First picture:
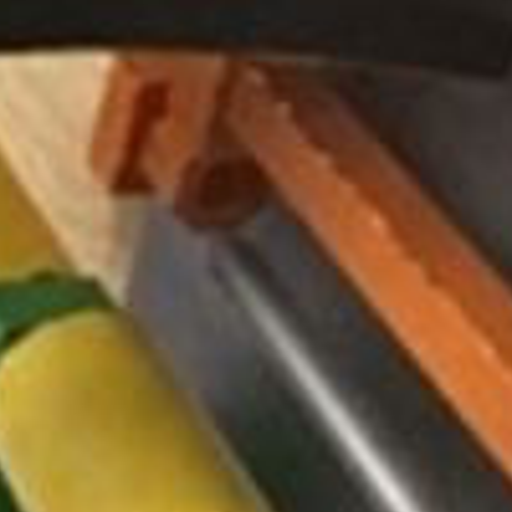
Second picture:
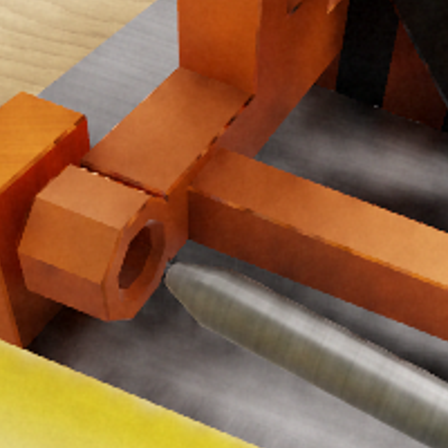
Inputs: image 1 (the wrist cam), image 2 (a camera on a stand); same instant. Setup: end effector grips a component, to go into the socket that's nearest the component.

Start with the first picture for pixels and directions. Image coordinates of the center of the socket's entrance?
[228, 188]

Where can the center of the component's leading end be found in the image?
[214, 234]

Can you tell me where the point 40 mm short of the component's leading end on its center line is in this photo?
[399, 489]

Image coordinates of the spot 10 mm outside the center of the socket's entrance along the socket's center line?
[267, 238]

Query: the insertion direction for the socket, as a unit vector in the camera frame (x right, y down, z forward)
[-0.55, -0.54, 0.63]

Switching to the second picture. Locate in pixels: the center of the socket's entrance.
[141, 261]

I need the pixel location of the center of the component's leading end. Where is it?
[170, 272]

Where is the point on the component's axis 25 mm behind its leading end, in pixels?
[405, 397]

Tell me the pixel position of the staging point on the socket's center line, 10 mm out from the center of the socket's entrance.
[232, 297]

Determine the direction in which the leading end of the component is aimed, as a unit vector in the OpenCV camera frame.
[-0.88, -0.46, 0.09]

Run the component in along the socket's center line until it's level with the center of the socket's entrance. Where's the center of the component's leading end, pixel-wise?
[123, 254]

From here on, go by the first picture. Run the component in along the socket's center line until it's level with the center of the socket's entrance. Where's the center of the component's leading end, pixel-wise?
[195, 209]

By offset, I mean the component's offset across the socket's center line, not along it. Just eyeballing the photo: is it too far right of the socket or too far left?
It's too far left.

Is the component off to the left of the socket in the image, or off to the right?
It's off to the left.

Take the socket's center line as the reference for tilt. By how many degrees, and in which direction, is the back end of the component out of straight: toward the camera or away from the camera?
6°, away from the camera

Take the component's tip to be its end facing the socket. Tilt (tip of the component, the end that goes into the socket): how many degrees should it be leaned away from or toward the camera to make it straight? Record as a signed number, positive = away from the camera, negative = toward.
6°

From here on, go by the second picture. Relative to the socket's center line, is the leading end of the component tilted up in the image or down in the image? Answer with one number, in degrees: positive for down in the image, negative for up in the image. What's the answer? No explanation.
-6

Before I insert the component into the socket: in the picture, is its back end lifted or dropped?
Dropped
